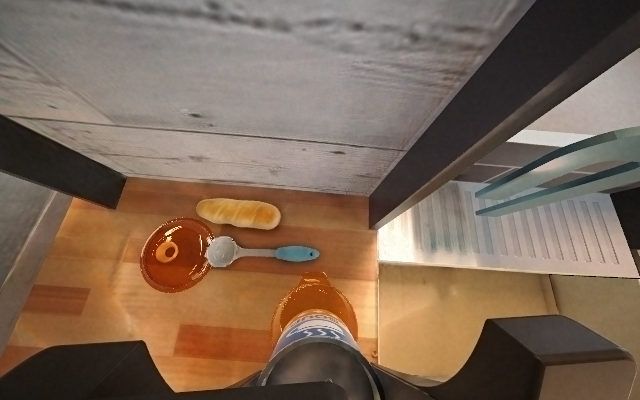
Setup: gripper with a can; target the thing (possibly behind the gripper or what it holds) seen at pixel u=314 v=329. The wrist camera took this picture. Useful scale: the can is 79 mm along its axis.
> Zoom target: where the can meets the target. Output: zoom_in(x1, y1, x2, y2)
zoom_in(220, 190, 430, 400)
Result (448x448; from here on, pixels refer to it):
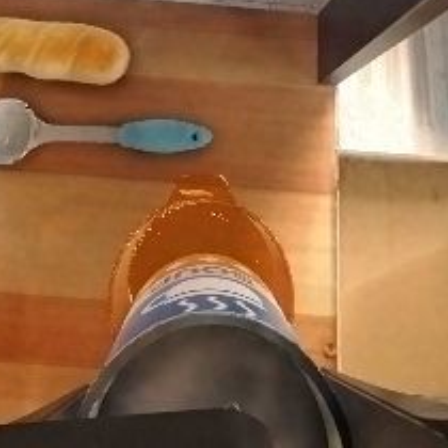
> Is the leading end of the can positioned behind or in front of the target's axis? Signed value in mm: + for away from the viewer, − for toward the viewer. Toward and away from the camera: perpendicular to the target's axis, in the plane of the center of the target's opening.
11
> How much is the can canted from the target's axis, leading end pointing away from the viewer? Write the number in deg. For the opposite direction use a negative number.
1
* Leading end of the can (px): (204, 345)
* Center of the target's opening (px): (201, 297)
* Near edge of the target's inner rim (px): (197, 201)
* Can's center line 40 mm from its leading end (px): (206, 397)
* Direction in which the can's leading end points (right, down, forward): [-0.04, 0.31, 0.95]
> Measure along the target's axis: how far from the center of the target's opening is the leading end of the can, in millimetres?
Can't tell exactly at this size: about 10 to 34 mm. A closer look would help.
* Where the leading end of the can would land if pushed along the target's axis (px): (203, 324)
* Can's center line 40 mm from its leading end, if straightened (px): (207, 399)
